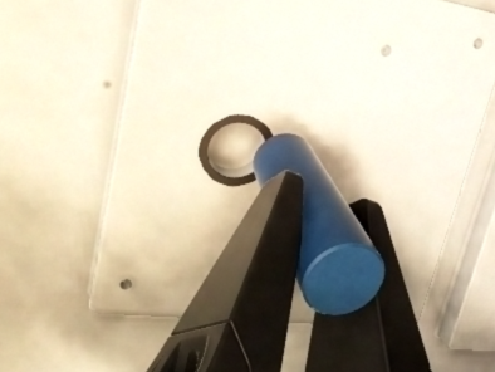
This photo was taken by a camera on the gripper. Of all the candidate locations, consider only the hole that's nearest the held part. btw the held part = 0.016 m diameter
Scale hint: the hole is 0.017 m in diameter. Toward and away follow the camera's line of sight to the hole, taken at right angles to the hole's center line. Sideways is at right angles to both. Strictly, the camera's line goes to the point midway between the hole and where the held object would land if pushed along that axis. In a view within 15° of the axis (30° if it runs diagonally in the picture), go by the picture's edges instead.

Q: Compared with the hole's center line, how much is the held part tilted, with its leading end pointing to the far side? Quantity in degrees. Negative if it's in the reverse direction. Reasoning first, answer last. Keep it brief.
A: If it were straight, the held part would be seen about 25° from end-on
It's seen about 30° from end-on
Its back end leans 30 - 25 = 5° to the far side, so its leading end points to the near side
Answer: -5
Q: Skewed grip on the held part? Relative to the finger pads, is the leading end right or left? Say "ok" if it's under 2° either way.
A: ok
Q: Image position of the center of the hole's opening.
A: (237, 151)
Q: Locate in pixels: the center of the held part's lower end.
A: (283, 161)
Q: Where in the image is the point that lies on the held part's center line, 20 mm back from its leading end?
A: (303, 200)
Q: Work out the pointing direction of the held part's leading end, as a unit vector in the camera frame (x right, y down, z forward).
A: [-0.25, -0.38, 0.89]
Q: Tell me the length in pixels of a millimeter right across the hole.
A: 3.5
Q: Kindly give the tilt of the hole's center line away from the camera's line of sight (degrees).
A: 22
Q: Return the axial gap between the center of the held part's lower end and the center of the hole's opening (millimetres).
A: 19.9
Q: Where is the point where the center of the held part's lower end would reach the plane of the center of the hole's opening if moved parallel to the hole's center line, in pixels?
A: (267, 136)
